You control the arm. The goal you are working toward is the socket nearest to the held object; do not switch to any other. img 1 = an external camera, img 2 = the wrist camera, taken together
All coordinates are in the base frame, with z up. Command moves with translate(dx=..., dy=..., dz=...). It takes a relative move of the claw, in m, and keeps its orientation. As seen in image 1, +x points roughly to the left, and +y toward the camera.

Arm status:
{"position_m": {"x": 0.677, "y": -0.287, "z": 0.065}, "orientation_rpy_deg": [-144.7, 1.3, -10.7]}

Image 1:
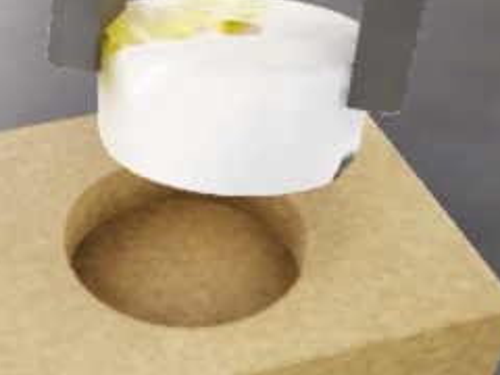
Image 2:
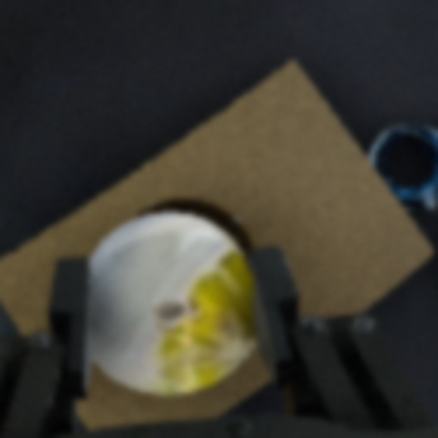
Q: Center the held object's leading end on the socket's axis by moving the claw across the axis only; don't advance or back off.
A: translate(dx=0.006, dy=0.002, dz=0.000)

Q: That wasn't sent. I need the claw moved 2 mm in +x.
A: translate(dx=0.002, dy=0.000, dz=0.000)
